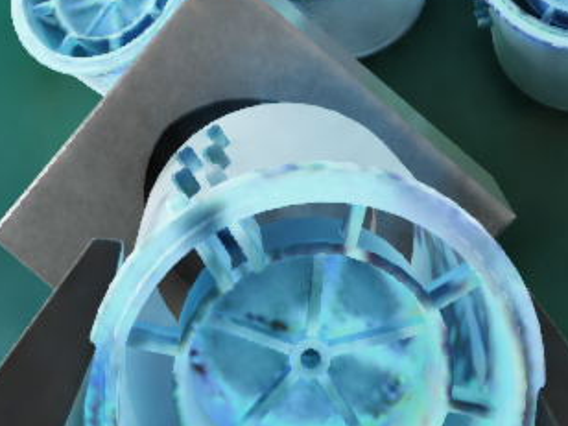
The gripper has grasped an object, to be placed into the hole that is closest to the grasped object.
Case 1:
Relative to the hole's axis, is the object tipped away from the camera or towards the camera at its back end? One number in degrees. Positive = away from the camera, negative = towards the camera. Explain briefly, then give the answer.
Leading end at (283, 240)
50 mm back along its center line: (314, 377)
If it were straight, that would be at (249, 382)
The difference has a component of 22.3 px towards the camera
At about 7.63 px/mm, that's 22.3 / 7.63 = 2.9 mm
Its back end leans asin(2.9 / 50) = 3° that way, so its leading end points away from the camera
=> -3

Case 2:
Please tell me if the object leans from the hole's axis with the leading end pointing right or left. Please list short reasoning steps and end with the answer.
Leading end at (283, 240)
50 mm back along its center line: (314, 377)
If it were straight, that would be at (249, 382)
The difference has a component of 60.8 px right
At about 8.17 px/mm, that's 60.8 / 8.17 = 7.4 mm
Its back end leans asin(7.4 / 50) = 9° that way, so its leading end points left
=> left

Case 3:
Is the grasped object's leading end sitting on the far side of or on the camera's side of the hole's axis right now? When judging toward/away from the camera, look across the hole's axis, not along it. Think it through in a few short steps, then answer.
Leading end at (283, 240), hole at (248, 222)
Gap along the axis ≈ 24.9 mm
Pushed straight in, it lands at (292, 199)
Its miss has a component of 35.0 px towards the camera
Scale that way ≈ 4.56 px/mm
Offset = 35.0 / 4.56 = 7.7 mm
=> camera's side

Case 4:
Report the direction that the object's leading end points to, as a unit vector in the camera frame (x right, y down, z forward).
[-0.08, -0.11, 0.99]
